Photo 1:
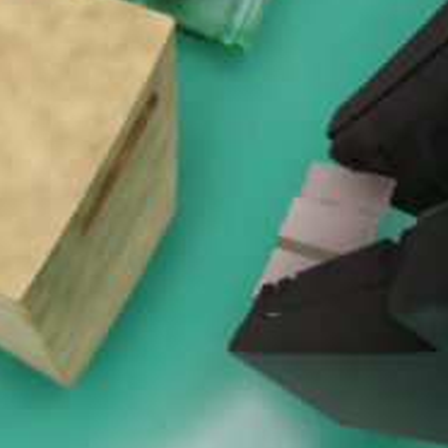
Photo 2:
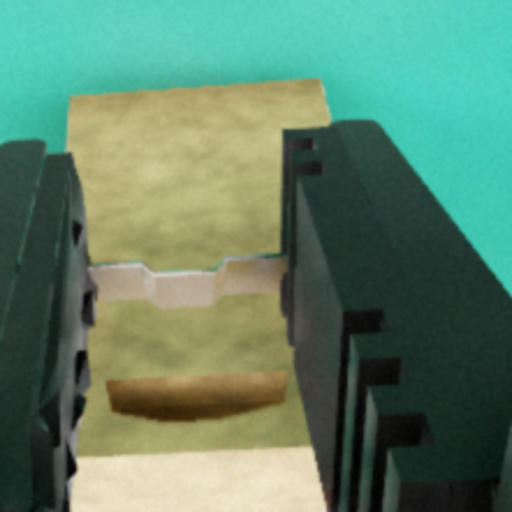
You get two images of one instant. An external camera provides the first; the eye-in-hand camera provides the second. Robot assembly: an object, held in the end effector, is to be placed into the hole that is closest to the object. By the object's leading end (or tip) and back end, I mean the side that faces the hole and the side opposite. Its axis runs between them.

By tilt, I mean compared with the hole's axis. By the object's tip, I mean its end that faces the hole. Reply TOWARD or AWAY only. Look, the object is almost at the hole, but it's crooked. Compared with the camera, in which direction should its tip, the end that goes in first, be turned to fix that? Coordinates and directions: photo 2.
TOWARD
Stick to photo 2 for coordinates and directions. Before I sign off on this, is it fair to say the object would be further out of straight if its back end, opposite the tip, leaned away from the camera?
No
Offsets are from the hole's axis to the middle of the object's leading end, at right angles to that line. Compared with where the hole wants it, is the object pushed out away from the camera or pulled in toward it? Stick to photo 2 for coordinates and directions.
Pulled in
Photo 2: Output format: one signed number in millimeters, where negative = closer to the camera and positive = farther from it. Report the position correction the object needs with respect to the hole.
1.7
